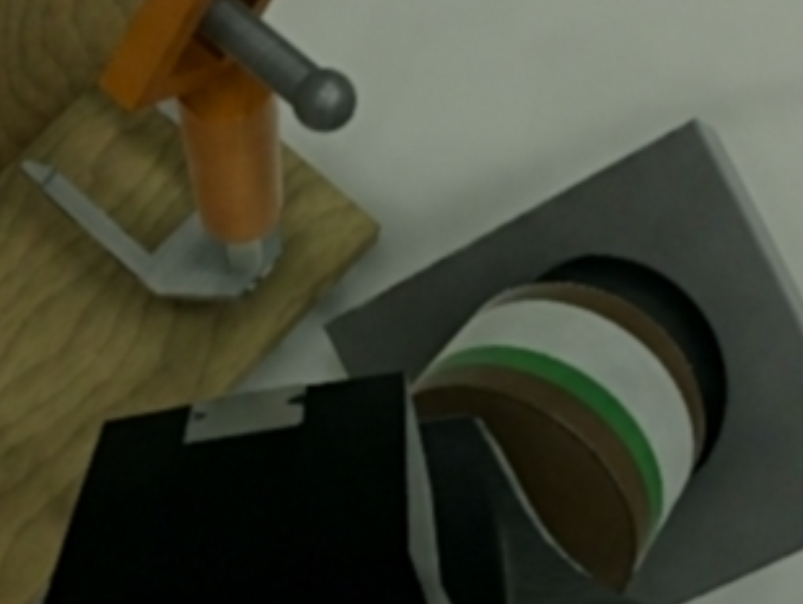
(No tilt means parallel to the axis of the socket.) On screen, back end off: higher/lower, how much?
Lower, 25°
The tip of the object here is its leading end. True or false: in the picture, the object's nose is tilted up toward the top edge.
True
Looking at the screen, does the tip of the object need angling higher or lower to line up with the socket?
Lower
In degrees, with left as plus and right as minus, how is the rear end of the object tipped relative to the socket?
+10°
